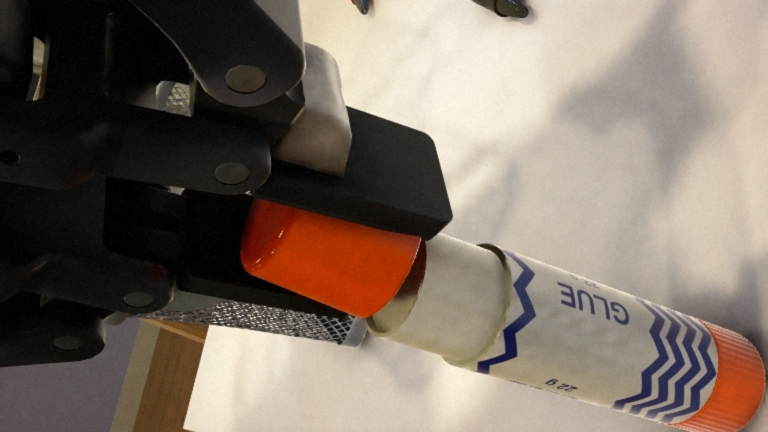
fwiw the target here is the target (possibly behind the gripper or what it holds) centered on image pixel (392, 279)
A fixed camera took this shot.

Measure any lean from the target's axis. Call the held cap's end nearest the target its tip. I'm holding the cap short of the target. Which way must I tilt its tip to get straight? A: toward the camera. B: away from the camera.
B
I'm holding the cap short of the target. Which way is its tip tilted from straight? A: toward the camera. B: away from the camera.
A
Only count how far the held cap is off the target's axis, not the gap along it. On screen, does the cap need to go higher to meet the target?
No
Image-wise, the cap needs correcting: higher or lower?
Lower
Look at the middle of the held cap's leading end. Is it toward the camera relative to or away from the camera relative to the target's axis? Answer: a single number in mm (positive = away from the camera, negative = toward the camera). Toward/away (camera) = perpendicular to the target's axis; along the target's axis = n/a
-2
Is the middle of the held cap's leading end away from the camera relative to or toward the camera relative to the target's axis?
toward
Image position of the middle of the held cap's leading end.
(384, 251)
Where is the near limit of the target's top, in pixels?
(421, 289)
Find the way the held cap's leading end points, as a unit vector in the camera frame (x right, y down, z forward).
[0.83, 0.38, 0.40]
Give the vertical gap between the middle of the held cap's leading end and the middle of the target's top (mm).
5
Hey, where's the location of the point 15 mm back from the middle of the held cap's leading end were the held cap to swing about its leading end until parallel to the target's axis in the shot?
(315, 228)
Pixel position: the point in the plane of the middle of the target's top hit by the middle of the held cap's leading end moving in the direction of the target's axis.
(404, 258)
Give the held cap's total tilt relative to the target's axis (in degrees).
5
